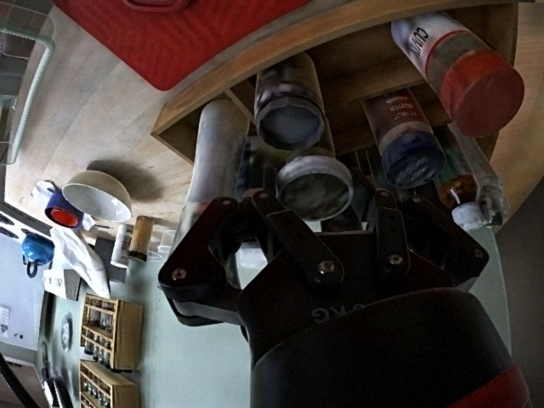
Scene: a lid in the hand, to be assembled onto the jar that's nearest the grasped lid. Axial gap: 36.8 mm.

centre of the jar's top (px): (290,130)
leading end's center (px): (312,185)
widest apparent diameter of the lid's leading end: 78 px
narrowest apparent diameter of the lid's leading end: 55 px
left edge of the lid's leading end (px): (273,189)
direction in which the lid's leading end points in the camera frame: [0.01, -0.77, 0.64]
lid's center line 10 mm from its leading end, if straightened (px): (314,198)
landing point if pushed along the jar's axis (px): (308,145)
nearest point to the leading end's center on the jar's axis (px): (292,171)

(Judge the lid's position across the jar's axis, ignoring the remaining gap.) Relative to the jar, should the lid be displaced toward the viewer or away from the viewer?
Toward the viewer

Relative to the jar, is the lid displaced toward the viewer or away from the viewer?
Away from the viewer

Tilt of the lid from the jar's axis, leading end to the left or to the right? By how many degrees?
left, 2°

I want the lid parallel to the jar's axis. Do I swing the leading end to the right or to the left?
right

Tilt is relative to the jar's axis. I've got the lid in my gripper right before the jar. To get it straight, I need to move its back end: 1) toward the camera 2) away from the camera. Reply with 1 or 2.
2
